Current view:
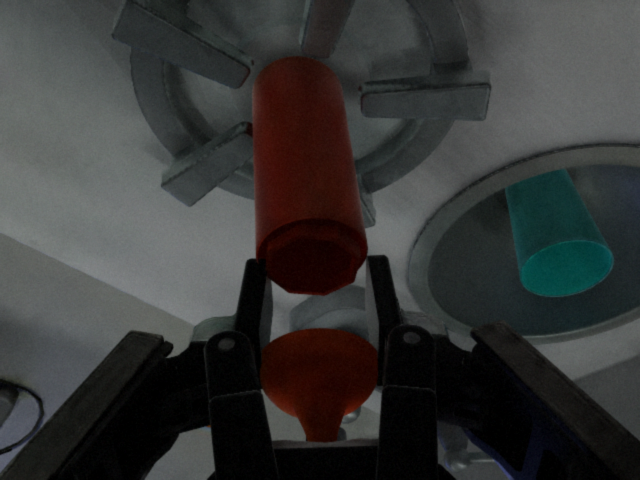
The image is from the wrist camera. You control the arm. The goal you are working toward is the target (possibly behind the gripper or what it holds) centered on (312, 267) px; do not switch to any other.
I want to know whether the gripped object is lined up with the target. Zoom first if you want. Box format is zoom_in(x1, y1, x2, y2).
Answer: zoom_in(160, 180, 450, 470)
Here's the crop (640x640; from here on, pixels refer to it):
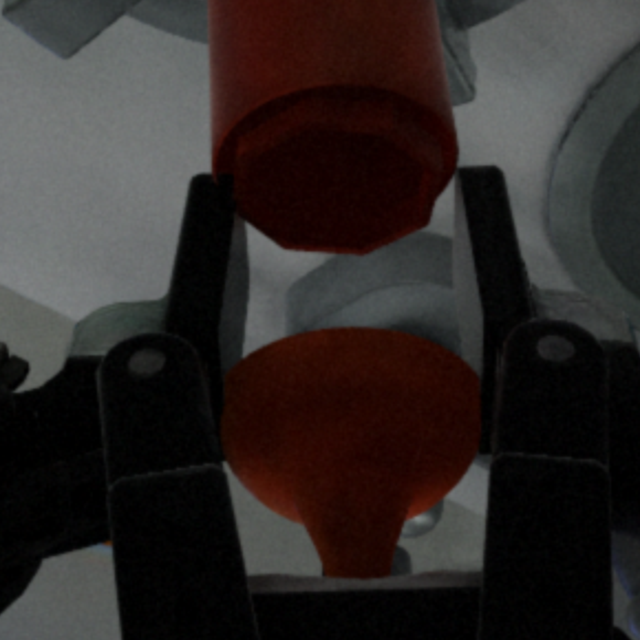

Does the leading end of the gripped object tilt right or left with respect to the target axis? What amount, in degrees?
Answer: 1° right

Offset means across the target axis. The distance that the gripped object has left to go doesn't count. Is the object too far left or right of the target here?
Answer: right

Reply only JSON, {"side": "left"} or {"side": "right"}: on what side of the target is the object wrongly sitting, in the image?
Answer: {"side": "right"}

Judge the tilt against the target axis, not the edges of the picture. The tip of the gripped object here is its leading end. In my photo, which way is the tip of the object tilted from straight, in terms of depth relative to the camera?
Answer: Away from the camera

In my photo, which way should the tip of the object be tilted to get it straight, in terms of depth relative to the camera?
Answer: Toward the camera

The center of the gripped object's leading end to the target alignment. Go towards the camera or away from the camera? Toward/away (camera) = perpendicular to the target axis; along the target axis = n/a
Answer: Towards

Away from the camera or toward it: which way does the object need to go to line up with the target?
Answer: toward

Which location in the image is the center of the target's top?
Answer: (336, 192)

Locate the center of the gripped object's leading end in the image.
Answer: (350, 408)

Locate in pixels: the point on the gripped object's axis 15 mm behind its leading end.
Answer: (349, 511)

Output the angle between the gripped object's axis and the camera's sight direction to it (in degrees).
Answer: 55

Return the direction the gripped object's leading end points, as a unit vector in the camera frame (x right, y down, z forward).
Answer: [0.00, -0.69, 0.72]

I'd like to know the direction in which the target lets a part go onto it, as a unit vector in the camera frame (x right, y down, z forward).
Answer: [-0.01, -0.75, 0.67]

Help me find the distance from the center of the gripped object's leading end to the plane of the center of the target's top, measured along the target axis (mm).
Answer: 26.9

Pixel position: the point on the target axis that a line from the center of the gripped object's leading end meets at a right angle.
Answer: (336, 361)

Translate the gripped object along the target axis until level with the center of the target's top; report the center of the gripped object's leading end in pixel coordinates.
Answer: (348, 241)
